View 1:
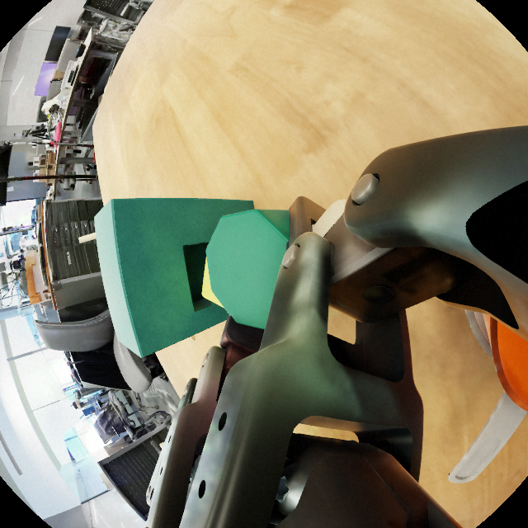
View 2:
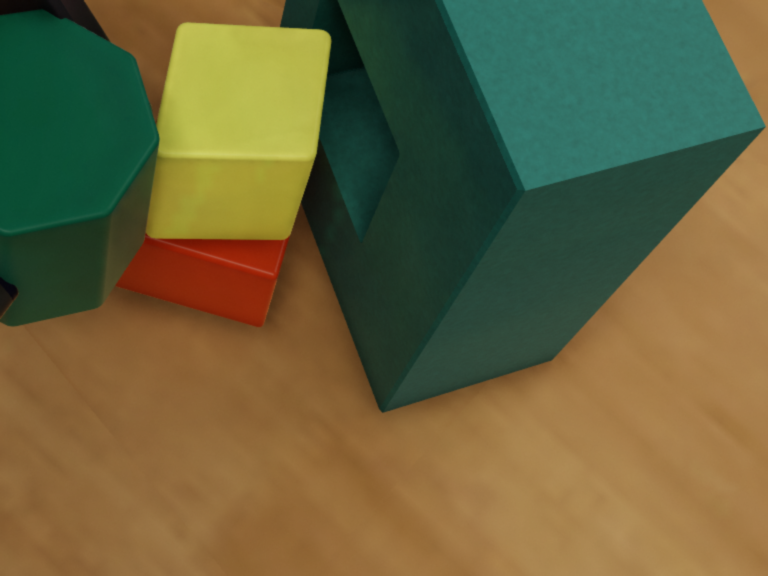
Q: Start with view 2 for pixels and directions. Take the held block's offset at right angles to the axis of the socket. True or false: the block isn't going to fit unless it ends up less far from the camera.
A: False
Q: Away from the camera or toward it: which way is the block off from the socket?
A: toward
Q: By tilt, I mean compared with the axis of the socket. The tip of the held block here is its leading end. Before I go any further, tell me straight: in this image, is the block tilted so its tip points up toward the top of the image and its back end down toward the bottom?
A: No
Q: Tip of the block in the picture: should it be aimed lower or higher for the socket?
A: higher
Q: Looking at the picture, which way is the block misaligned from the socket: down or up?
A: Up
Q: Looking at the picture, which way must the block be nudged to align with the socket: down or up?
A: Down
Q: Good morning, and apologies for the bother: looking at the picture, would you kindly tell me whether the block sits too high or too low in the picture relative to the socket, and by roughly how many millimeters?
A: Too high, by 1.7 mm
